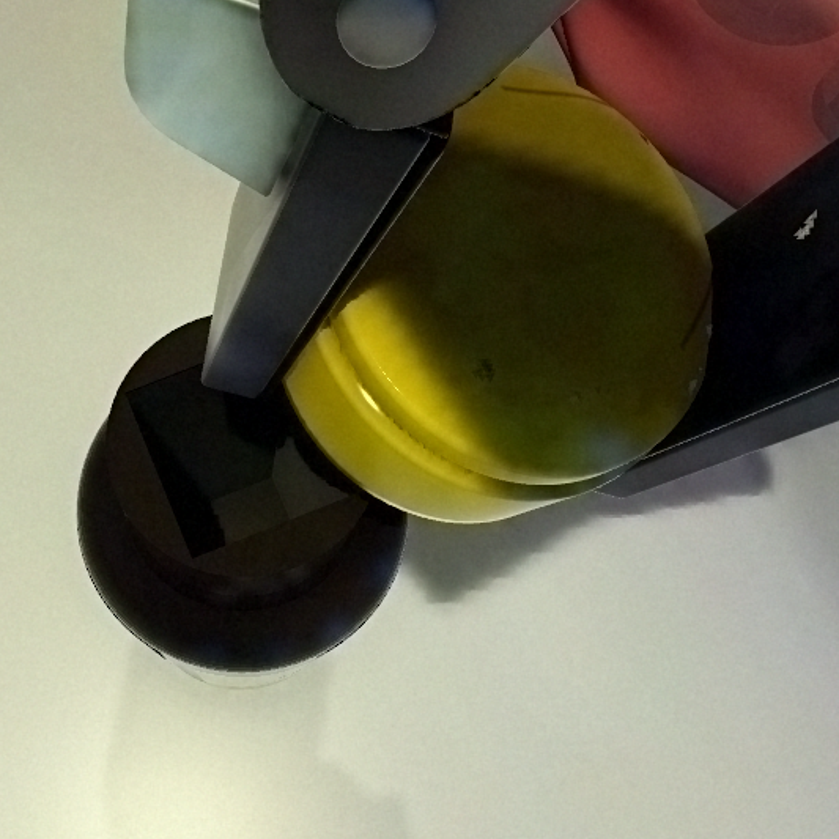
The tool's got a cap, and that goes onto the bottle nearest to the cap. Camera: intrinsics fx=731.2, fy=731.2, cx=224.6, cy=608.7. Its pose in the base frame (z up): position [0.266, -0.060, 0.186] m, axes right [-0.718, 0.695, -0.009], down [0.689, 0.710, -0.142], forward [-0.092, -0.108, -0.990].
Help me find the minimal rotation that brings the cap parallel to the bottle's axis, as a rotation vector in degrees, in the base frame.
[10, 9, 0]
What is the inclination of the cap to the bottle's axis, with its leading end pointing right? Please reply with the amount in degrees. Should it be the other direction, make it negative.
-13
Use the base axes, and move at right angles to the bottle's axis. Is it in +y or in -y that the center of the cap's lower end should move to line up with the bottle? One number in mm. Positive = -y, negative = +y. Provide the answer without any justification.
+8.9
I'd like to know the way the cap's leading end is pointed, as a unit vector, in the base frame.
[0.16, -0.17, -0.97]
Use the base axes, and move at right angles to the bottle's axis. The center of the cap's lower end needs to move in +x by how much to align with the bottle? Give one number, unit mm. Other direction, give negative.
+21.8
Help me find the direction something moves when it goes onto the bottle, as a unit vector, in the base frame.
[0.00, 0.00, -1.00]
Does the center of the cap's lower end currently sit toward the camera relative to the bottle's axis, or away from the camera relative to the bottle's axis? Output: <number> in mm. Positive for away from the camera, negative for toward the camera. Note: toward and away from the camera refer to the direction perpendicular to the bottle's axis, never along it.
+15.6
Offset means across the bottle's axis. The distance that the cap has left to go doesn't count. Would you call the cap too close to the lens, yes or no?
No
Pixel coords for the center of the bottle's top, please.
[244, 440]
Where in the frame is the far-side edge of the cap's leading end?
[496, 188]
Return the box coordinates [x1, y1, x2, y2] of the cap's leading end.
[270, 166, 610, 522]
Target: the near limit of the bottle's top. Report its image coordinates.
[196, 570]
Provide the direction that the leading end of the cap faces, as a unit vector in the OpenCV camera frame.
[-0.23, 0.12, 0.97]
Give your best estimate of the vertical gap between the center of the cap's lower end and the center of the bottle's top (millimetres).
5.8
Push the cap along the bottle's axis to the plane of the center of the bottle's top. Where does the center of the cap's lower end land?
[435, 366]
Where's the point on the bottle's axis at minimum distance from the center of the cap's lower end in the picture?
[245, 419]
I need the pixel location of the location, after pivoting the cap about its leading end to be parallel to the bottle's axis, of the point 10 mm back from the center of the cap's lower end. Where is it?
[481, 286]
